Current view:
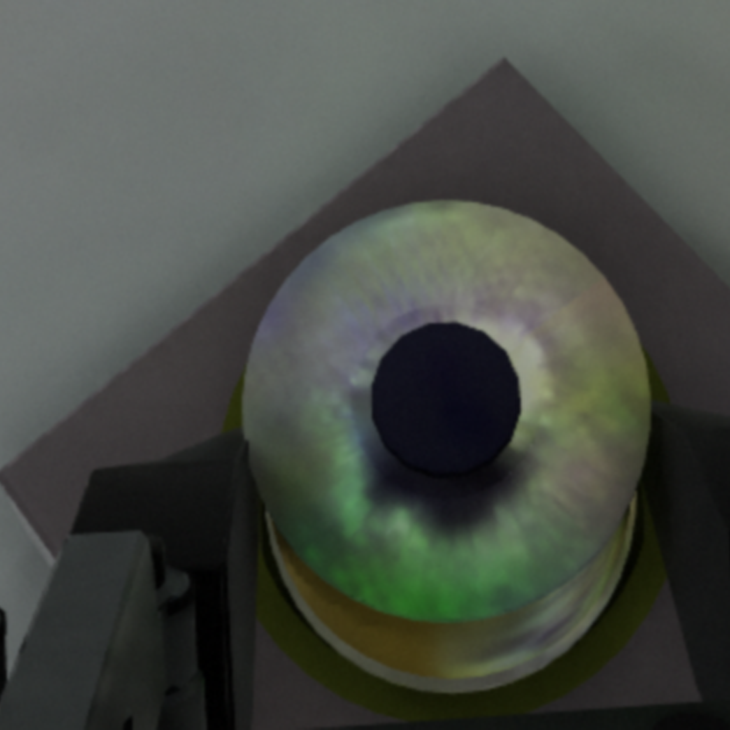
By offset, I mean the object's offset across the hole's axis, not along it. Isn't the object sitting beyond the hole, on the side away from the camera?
No

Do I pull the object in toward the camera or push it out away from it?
Push it out away from the camera, 3.0 mm.
